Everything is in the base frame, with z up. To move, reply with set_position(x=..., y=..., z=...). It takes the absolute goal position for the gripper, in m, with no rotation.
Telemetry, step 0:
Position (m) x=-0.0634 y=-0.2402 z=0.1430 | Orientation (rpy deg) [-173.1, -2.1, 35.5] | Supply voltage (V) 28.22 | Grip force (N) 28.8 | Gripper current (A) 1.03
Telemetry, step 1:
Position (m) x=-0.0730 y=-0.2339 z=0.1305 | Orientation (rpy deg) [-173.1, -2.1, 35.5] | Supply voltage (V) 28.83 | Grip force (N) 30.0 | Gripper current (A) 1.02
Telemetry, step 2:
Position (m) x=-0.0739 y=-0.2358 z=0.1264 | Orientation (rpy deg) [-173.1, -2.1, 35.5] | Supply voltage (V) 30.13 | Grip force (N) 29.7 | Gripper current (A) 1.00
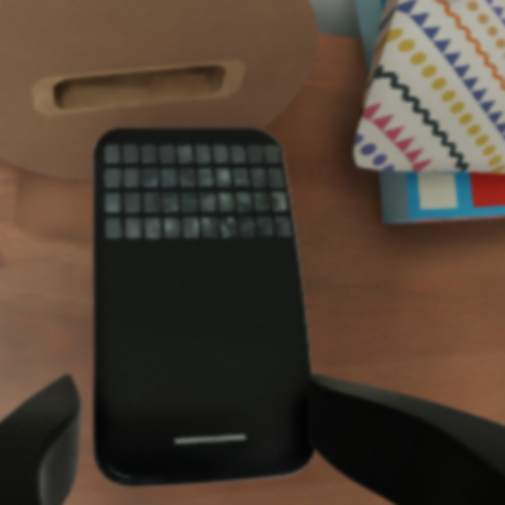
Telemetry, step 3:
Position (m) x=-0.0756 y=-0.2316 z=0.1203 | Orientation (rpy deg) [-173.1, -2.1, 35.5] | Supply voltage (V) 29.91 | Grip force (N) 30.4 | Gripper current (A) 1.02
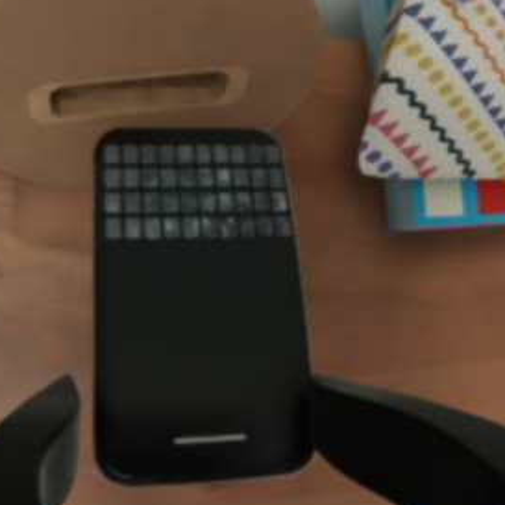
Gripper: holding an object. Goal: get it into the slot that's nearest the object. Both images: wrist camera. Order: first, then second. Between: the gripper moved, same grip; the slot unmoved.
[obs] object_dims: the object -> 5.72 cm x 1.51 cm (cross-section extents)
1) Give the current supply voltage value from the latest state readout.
29.91 V

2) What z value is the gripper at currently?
0.1203 m
